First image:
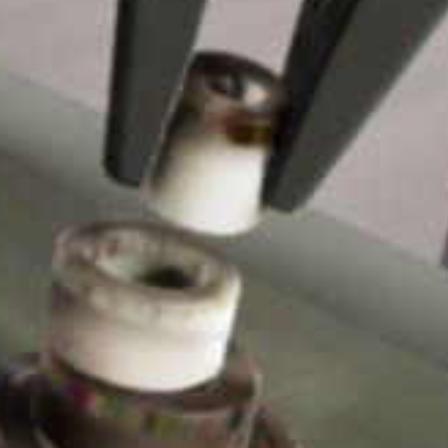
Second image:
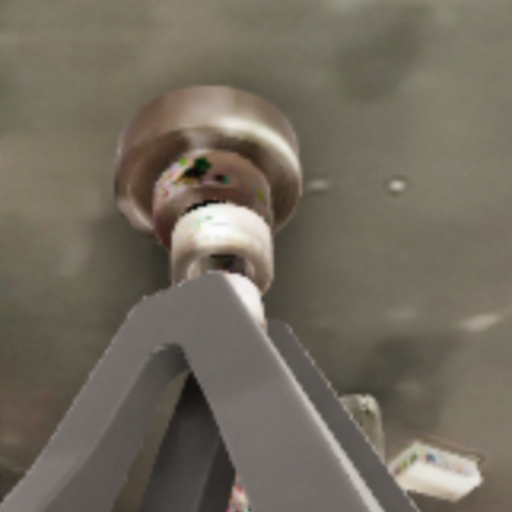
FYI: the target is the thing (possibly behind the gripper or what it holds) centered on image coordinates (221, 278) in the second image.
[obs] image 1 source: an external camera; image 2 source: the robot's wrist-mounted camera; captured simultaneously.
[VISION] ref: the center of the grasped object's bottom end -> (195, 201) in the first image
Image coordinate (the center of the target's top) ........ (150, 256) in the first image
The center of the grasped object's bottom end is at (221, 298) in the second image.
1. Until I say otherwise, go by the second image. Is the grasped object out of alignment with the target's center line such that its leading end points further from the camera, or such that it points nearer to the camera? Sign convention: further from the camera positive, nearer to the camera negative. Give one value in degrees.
7
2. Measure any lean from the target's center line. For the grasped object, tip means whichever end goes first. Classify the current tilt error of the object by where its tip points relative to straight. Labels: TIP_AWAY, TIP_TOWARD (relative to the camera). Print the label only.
TIP_AWAY
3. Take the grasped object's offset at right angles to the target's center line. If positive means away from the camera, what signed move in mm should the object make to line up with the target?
+2.9 mm
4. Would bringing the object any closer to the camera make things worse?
Yes
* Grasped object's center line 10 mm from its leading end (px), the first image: (229, 101)
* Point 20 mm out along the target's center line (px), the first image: (199, 41)
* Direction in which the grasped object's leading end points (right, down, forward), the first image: [-0.26, 0.85, 0.45]
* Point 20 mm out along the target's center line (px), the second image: (222, 383)
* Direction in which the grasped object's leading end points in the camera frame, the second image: [-0.08, -0.64, 0.76]
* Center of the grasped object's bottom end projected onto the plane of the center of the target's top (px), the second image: (221, 266)
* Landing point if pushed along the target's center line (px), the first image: (179, 269)
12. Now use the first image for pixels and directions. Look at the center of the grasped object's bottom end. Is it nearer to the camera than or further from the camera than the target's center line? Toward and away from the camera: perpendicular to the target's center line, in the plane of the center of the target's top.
Nearer
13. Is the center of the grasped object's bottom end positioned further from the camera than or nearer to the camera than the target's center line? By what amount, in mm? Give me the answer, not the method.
Nearer, 1.3 mm
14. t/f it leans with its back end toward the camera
true
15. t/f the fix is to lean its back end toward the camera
false
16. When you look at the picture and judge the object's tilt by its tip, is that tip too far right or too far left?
The tip is too far left.
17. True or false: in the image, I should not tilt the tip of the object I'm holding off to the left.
True
